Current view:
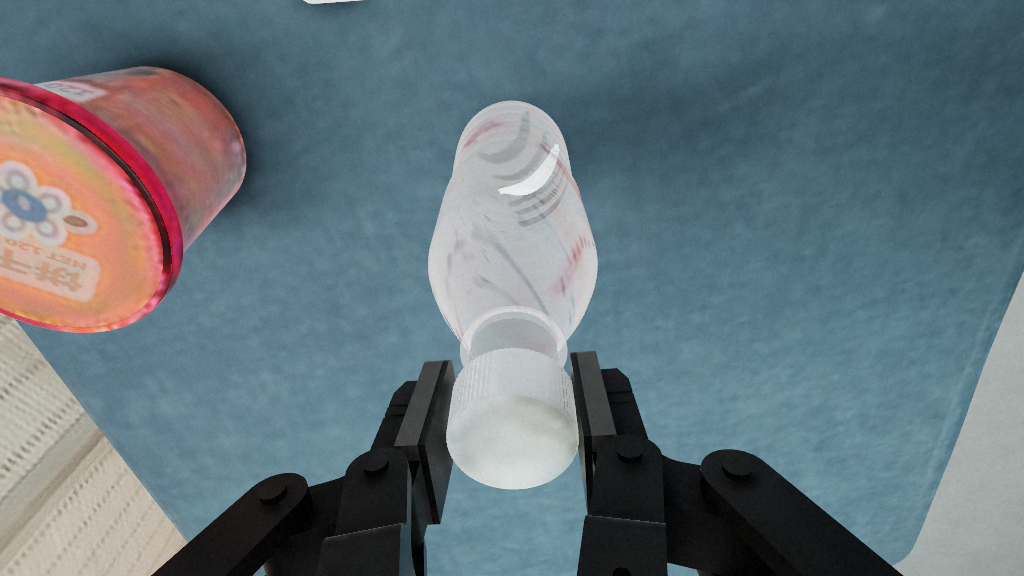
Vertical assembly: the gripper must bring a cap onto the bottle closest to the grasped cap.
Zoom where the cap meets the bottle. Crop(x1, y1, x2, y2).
crop(400, 300, 620, 520)
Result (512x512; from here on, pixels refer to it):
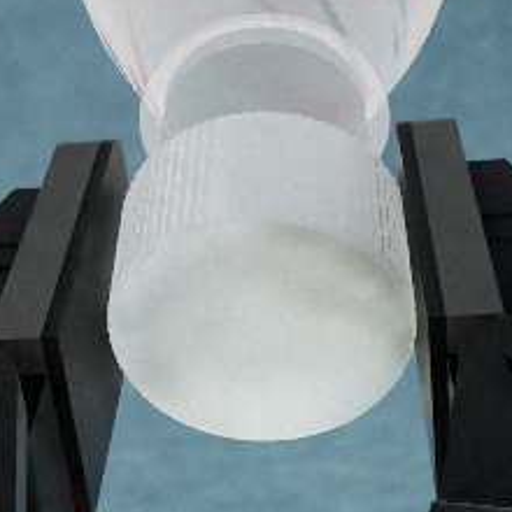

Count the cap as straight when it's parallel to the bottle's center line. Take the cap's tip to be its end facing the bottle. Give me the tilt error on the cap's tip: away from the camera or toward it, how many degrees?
Away from the camera, 2°

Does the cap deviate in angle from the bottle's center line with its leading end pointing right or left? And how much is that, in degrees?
1 degree right

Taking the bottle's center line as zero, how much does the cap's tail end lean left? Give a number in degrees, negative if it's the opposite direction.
1

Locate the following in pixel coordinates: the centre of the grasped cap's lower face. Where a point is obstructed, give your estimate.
x=264, y=225

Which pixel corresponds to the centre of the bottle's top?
x=264, y=126

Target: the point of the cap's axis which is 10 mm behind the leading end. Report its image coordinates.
x=263, y=286

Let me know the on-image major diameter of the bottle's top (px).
250

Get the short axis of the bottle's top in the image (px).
197

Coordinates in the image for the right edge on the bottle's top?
x=390, y=125

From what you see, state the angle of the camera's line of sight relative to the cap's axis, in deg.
41

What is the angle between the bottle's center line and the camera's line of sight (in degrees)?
38

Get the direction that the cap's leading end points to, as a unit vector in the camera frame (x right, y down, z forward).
[0.02, -0.49, 0.87]

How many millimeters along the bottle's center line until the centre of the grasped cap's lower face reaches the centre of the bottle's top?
18 mm

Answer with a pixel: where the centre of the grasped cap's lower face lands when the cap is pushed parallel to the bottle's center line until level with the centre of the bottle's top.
x=263, y=127

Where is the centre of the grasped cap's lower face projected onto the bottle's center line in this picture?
x=265, y=224
